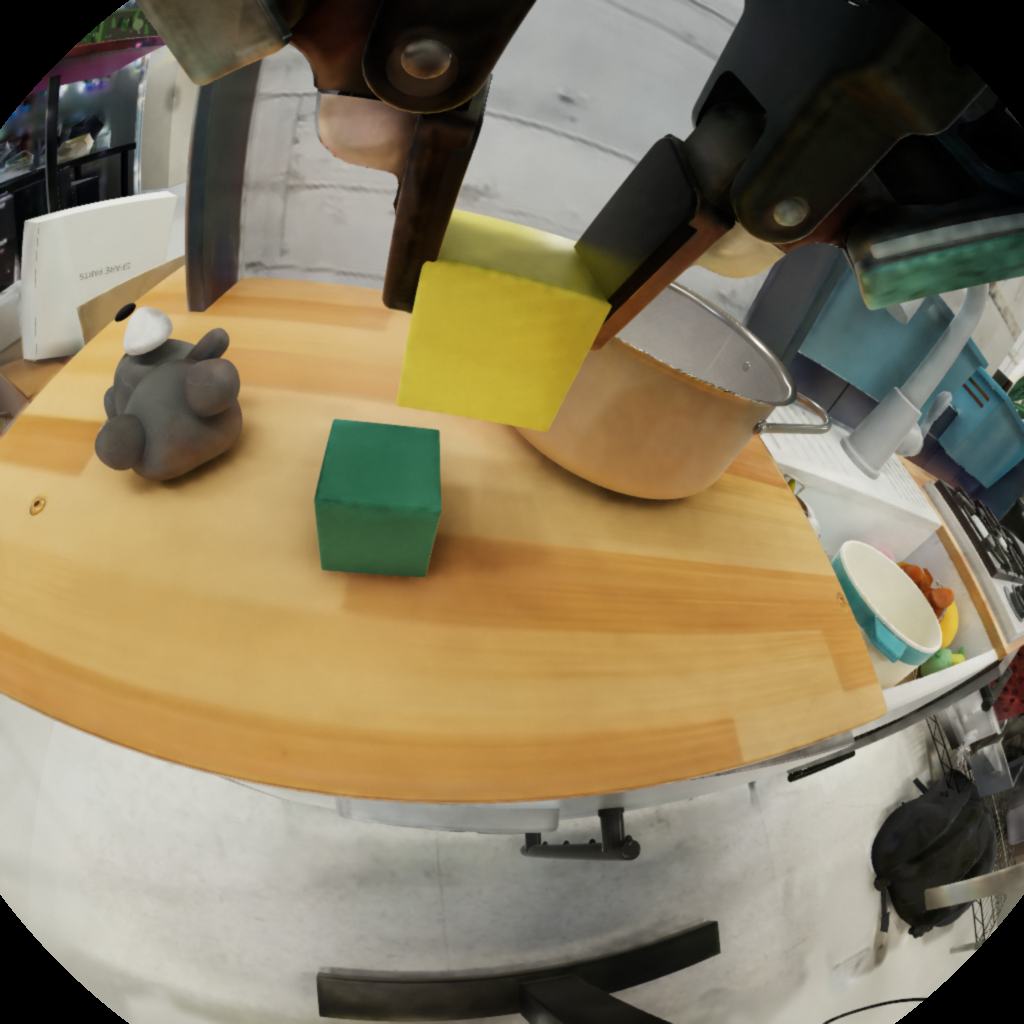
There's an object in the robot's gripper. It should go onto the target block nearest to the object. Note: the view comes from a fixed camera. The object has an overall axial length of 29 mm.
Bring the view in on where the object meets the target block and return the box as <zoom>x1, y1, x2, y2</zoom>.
<zoom>200, 170, 640, 610</zoom>
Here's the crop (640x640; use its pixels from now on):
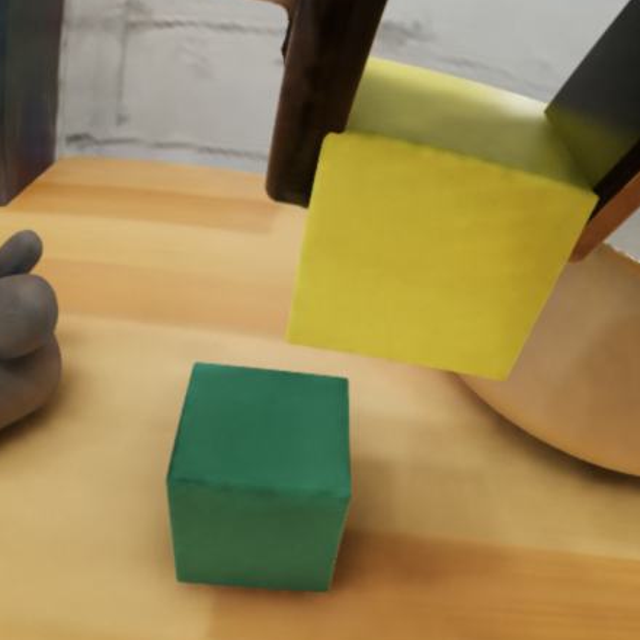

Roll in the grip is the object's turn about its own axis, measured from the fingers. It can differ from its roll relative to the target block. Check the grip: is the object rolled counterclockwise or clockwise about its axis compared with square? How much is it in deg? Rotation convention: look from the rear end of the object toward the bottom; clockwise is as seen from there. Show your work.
Across its bottom, its midline runs from (297, 278) to (494, 316)
Square in the fingers, that would run from (297, 280) to (494, 314)
So it's rolled about 2° clockwise
Final answer: clockwise, 2°

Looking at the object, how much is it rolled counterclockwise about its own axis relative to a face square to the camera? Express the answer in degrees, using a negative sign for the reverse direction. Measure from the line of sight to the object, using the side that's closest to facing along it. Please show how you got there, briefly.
Across its bottom, its midline runs from (297, 278) to (494, 316)
Square to the camera, that would run from (301, 268) to (494, 326)
So it's rolled about 10° counterclockwise
Final answer: 10

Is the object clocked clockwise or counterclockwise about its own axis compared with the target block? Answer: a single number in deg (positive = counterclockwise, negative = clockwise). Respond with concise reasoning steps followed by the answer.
Across its bottom, its midline runs from (297, 278) to (494, 316)
Matched to the target block, that would run from (297, 281) to (494, 313)
So it's rolled about 3° clockwise
Final answer: -3

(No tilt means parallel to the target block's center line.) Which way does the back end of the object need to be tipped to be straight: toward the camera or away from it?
The back end needs to be tipped away from the camera.

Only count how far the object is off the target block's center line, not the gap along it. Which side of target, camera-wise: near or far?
Far.

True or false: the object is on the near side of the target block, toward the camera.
False

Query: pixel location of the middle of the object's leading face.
(398, 296)

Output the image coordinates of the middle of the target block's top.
(265, 422)

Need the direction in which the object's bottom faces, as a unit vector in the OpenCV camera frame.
[-0.30, 0.56, 0.77]

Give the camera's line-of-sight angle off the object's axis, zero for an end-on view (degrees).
55°

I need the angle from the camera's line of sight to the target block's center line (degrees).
46°

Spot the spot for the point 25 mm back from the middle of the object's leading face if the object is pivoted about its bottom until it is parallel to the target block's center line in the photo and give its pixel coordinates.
(446, 133)

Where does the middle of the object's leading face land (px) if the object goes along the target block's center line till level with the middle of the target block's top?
(361, 435)

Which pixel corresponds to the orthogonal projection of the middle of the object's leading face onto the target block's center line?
(282, 277)
